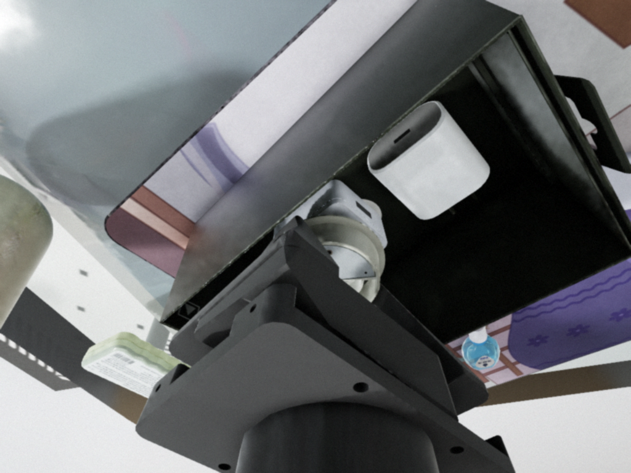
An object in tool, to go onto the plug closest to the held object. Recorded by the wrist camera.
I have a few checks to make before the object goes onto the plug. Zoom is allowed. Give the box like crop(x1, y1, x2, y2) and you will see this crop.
crop(210, 130, 440, 360)
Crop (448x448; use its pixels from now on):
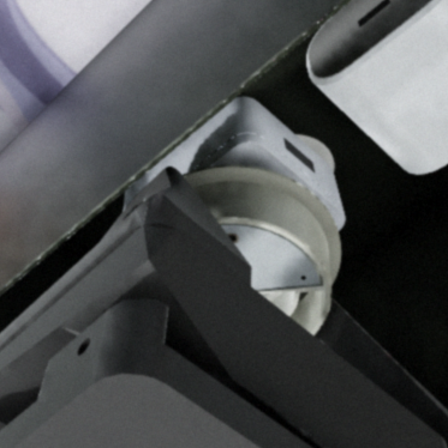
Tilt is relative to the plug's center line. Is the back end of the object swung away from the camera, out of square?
No
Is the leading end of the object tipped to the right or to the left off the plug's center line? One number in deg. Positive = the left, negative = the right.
-5
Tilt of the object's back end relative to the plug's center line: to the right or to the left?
Left
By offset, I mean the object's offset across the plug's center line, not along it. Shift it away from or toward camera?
Away
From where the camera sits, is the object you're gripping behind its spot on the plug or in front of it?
In front
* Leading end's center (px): (235, 251)
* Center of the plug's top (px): (232, 233)
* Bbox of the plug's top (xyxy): [110, 133, 355, 313]
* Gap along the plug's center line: 10.0 mm
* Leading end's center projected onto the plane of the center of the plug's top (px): (233, 226)
